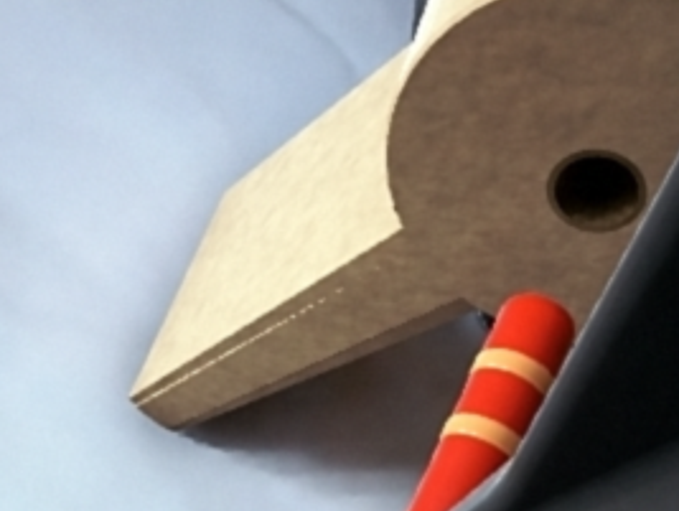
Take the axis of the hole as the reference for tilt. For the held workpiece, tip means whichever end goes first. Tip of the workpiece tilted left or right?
Right
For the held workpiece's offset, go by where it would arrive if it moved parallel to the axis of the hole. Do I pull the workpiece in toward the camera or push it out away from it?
Push it out away from the camera, 4.6 mm.
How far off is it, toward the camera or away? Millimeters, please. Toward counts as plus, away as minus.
+4.6 mm
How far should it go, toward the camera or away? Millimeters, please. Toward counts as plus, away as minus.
-4.6 mm
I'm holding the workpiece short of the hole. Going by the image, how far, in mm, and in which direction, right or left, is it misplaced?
2.8 mm, left
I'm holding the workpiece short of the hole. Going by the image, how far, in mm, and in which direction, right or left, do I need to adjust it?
2.8 mm, right
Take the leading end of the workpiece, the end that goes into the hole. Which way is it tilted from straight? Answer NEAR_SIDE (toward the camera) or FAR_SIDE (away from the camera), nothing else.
NEAR_SIDE
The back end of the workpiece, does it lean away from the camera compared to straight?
Yes
